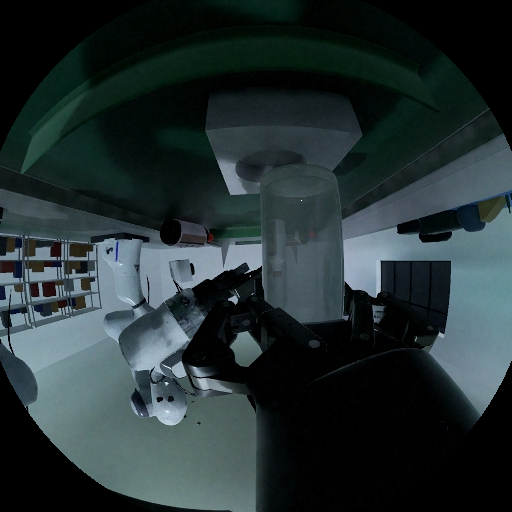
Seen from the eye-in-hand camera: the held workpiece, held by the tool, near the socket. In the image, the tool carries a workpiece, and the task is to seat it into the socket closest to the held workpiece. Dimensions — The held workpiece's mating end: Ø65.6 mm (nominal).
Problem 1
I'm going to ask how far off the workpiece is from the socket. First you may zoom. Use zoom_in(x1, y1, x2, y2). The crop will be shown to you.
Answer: zoom_in(190, 110, 450, 370)
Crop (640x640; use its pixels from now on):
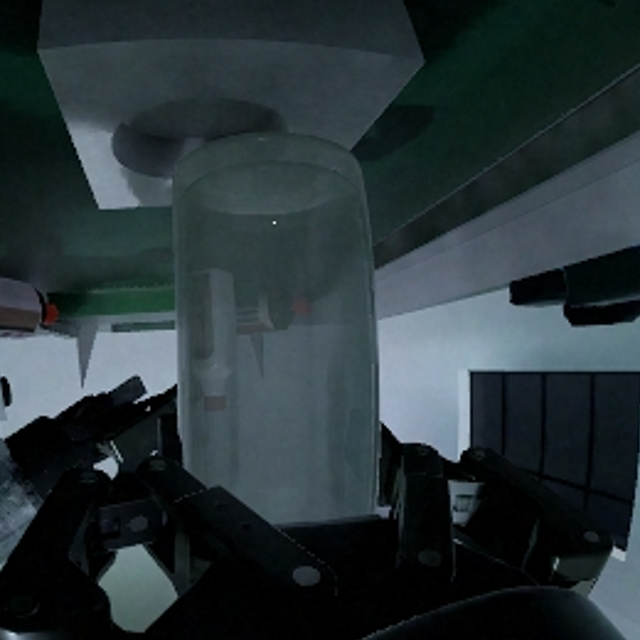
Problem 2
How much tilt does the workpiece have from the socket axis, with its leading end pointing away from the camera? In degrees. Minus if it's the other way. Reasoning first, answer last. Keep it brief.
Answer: If it were straight, the workpiece would be seen about 67° from end-on
It's seen about 66° from end-on
Its back end leans 67 - 66 = 1° toward the camera, so its leading end points away from the camera
So: 1
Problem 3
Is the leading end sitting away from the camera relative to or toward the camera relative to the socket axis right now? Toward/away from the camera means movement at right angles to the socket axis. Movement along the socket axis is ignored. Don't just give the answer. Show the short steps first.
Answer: Leading end at (265, 172), socket at (201, 145)
Gap along the axis ≈ 14.6 mm
Pushed straight in, it lands at (260, 135)
Its miss has a component of 5.0 px toward the camera
Scale that way ≈ 1.22 px/mm
Offset = 5.0 / 1.22 = 4.1 mm
So: toward
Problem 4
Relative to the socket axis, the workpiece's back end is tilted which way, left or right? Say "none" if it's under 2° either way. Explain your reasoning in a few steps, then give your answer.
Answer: Leading end at (265, 172)
50 mm back along its center line: (275, 313)
If it were straight, that would be at (278, 313)
The difference has a component of 2.9 px left
At about 3.0 px/mm, that's 2.9 / 3.0 = 1.0 mm
Its back end leans asin(1.0 / 50) = 1° that way, so its leading end points right
So: none
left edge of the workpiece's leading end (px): (173, 178)
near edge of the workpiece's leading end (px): (267, 127)
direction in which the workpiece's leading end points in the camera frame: [-0.03, -1.00, 0.02]
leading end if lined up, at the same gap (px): (204, 181)
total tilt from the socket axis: 1°
